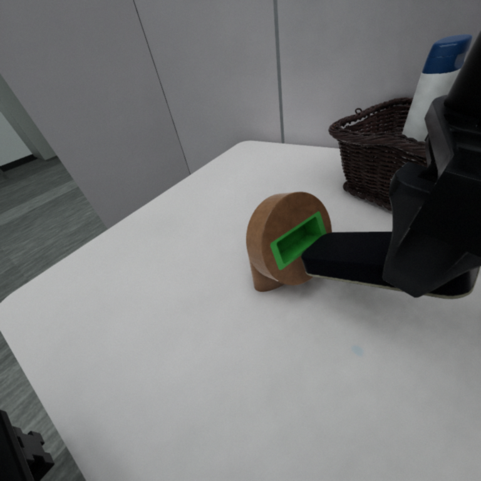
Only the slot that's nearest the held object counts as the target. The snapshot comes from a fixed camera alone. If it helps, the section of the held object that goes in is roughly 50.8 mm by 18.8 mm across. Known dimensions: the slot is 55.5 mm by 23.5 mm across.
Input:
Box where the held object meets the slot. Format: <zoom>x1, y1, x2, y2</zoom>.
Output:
<zoom>270, 210, 450, 390</zoom>
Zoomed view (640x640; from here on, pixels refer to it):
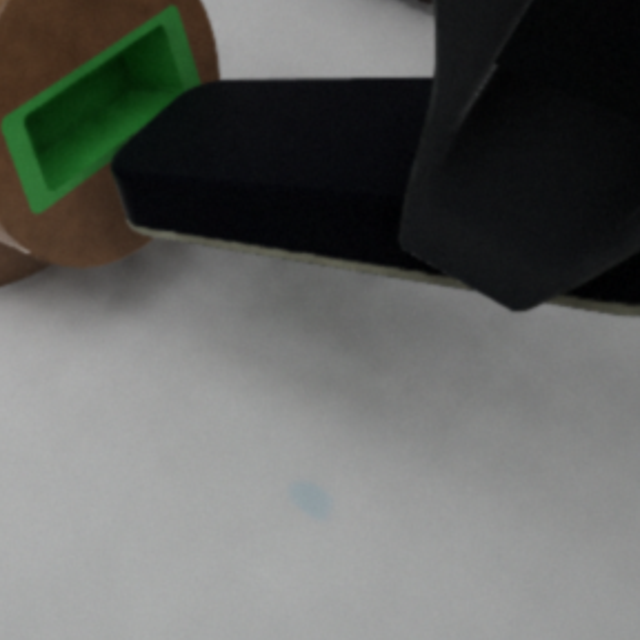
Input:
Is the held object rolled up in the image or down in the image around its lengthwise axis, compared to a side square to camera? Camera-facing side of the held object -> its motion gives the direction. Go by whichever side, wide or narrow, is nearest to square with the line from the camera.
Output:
down
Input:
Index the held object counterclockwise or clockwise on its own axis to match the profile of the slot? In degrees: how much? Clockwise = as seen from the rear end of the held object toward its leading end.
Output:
0.9 degrees counterclockwise
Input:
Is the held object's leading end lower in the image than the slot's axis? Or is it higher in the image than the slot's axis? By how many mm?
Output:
10.0 mm lower
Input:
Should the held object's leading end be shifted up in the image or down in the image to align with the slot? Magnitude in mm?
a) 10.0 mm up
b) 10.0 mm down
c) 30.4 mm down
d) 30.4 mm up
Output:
a
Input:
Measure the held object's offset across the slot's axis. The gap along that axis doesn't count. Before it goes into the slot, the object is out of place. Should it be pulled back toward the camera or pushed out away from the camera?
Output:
Pulled back
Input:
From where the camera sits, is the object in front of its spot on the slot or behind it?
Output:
behind
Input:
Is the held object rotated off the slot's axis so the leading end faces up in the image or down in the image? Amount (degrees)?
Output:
6.4 degrees down
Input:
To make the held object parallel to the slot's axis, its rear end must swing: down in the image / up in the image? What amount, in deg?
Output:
6.4 degrees down
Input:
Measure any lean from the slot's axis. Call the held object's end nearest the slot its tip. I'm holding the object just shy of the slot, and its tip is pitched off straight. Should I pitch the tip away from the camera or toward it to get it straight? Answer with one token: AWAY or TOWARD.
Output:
AWAY
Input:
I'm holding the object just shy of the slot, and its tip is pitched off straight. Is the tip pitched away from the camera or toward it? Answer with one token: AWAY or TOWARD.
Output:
TOWARD
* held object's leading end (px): [154, 151]
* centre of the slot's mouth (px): [108, 105]
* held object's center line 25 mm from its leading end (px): [241, 157]
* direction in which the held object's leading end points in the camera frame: [-0.60, -0.02, 0.80]
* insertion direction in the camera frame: [-0.49, -0.12, 0.86]
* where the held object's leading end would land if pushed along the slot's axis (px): [125, 145]
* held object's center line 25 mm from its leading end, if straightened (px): [232, 167]
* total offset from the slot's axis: 13.5 mm
